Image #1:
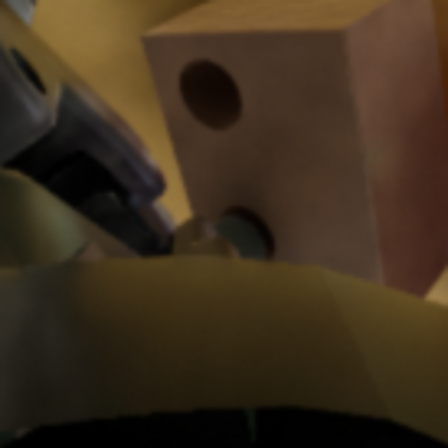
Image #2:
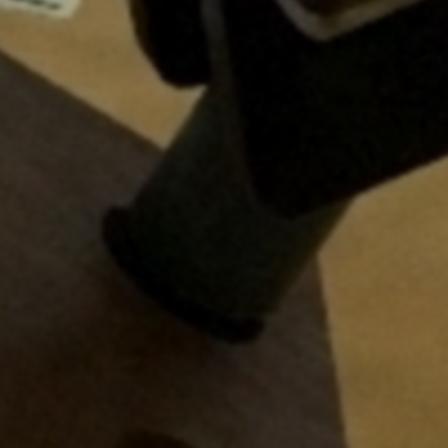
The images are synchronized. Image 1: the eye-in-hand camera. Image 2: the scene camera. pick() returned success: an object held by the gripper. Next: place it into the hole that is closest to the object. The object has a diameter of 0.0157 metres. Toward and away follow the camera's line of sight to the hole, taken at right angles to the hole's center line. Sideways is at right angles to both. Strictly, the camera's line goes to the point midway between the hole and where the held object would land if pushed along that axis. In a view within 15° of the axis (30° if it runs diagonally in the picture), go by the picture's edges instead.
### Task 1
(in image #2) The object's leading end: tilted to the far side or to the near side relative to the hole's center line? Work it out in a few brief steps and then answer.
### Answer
Leading end at x=198, y=267
10 mm back along its center line: x=256, y=179
If it were straight, that would be at x=264, y=182
The difference has a component of 2.6 px to the near side
At about 4.06 px/mm, that's 2.6 / 4.06 = 0.6 mm
Its back end leans asin(0.6 / 10) = 3° that way, so its leading end points to the far side
Final answer: far side
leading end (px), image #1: x=241, y=241
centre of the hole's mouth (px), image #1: x=246, y=236
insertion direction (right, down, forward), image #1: [0.62, -0.56, 0.56]
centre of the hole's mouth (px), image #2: x=182, y=274
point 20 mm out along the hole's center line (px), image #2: x=316, y=101
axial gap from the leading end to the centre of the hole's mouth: 0.9 mm
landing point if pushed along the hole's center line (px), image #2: x=193, y=274
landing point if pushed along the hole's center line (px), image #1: x=243, y=239

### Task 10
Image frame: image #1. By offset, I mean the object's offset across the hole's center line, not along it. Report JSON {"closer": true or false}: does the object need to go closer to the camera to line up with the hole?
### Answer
{"closer": true}
